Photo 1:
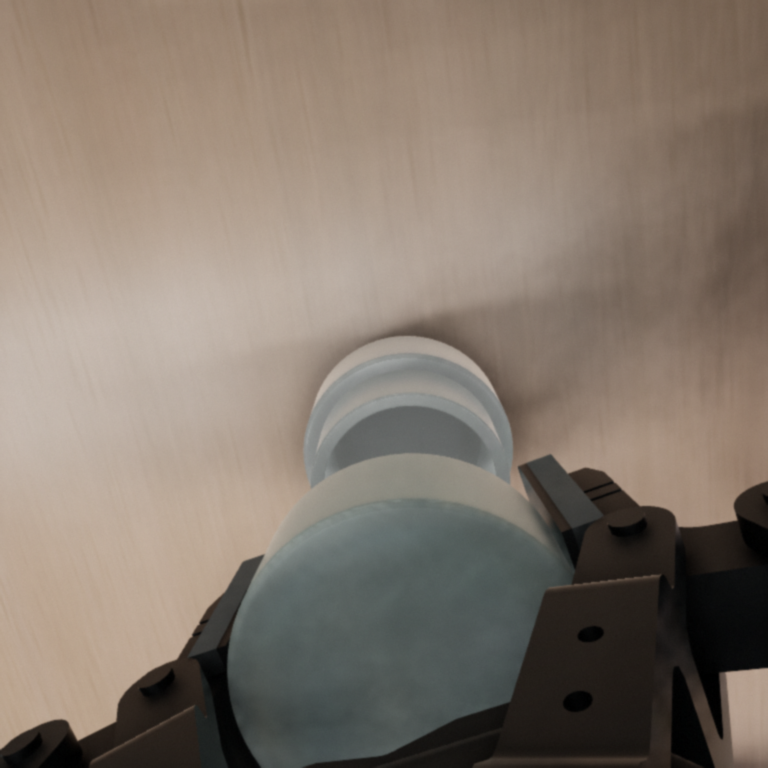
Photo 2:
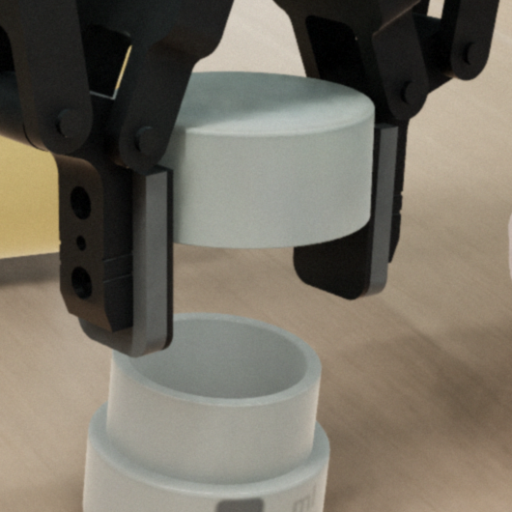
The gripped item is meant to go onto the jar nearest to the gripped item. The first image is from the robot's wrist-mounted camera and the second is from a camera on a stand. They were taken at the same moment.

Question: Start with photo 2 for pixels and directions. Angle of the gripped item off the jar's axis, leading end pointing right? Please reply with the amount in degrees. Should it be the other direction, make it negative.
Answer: 4

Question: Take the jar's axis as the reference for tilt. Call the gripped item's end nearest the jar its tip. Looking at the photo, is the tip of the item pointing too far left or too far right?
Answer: It's pointing too far right.

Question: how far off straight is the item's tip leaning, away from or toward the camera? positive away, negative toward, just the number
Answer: -6°

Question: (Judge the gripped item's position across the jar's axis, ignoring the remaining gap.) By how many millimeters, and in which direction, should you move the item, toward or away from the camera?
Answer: 5 mm away from the camera

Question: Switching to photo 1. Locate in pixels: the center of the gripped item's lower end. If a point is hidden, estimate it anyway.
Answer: (413, 601)

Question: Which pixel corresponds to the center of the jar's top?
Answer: (410, 488)

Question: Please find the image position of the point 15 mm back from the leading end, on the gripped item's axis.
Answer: (413, 650)

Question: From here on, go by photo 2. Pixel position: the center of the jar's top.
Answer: (217, 356)

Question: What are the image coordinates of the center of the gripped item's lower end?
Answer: (237, 210)

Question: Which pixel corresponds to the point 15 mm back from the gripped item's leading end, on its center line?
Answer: (239, 138)

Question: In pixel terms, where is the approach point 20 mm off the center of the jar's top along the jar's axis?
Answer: (225, 268)

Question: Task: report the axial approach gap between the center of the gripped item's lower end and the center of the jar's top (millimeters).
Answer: 35

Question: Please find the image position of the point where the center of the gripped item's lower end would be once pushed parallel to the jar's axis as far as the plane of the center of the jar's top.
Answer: (222, 366)

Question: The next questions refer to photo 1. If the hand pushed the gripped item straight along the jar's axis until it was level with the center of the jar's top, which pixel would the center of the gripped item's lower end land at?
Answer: (407, 508)
